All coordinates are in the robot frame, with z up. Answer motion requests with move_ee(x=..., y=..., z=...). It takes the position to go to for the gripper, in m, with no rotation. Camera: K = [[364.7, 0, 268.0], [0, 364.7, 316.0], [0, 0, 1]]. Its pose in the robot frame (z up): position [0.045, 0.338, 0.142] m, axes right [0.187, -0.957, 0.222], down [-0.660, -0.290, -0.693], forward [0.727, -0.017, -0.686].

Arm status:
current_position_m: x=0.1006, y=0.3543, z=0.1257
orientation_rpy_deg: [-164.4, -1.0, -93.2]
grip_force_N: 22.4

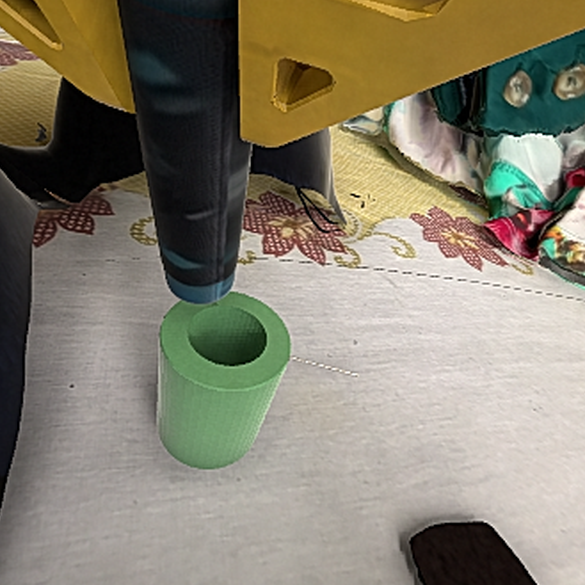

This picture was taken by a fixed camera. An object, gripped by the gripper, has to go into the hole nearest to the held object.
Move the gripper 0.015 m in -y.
move_ee(x=0.1006, y=0.3393, z=0.1257)

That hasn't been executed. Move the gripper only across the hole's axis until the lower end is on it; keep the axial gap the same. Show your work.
Now at x=0.1006, y=0.3543, z=0.1257
Move by x=-0.0052, y=-0.0092, z=0.0000
x: 0.1006 - 0.0052 = 0.0954
y: 0.3543 - 0.0092 = 0.3451
z: 0.1257 + 0.0000 = 0.1257
Answer: move_ee(x=0.0954, y=0.3451, z=0.1257)
